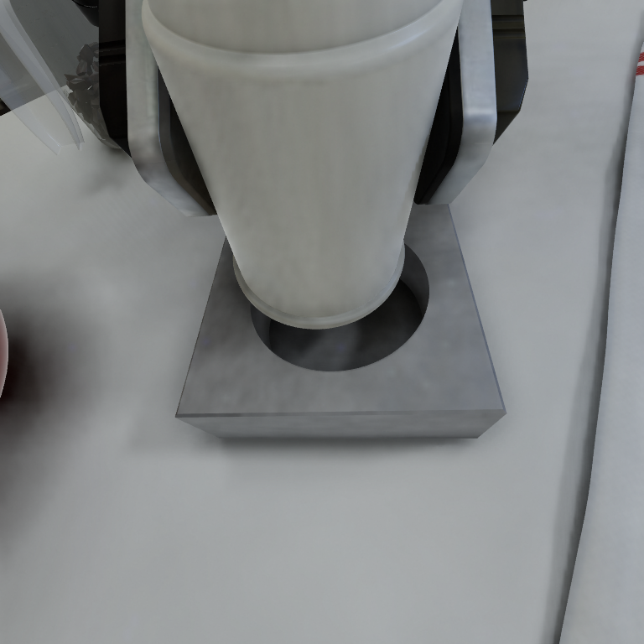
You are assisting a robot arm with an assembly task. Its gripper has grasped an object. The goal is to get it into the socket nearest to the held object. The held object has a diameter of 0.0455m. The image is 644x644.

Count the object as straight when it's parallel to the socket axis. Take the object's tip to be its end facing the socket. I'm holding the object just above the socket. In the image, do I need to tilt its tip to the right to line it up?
Yes

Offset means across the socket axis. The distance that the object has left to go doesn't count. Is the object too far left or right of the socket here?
left

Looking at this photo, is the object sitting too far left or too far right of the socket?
It's sitting too far left.

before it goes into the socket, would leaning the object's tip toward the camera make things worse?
no

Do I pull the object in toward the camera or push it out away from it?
Pull it in toward the camera, 9.1 mm.

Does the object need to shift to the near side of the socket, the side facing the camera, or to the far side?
near

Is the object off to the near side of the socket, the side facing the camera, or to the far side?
far
